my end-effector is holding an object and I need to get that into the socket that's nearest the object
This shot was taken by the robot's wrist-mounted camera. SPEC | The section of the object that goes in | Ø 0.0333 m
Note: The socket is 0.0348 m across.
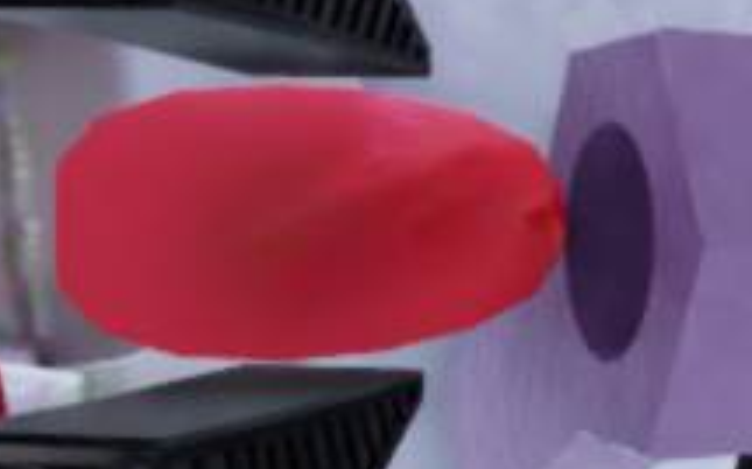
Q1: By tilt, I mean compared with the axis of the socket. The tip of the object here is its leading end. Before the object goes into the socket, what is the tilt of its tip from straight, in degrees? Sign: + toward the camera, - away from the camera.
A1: +6°
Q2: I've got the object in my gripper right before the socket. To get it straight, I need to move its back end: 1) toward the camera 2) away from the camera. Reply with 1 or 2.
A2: 1
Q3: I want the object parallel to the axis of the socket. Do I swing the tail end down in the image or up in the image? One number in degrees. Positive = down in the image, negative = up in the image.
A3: -1
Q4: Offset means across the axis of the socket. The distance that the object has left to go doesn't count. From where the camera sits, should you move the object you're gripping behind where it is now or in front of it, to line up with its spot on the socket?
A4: In front
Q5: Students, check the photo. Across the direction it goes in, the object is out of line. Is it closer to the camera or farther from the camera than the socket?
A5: Farther
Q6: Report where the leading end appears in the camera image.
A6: [560, 219]
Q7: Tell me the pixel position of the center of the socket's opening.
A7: [605, 241]
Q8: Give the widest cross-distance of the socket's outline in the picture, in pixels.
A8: 243
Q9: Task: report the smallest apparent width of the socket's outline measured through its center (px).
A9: 89
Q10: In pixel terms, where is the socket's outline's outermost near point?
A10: [654, 242]
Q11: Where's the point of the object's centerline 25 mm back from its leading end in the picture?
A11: [390, 221]
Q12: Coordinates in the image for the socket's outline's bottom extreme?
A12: [604, 363]
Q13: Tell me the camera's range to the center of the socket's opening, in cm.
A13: 20.5 cm
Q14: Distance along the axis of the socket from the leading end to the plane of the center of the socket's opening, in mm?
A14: 1.6 mm
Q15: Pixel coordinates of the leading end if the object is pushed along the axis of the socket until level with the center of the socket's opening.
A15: [570, 219]
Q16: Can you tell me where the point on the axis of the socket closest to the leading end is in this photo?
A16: [595, 241]
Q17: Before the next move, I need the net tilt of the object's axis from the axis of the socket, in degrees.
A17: 6
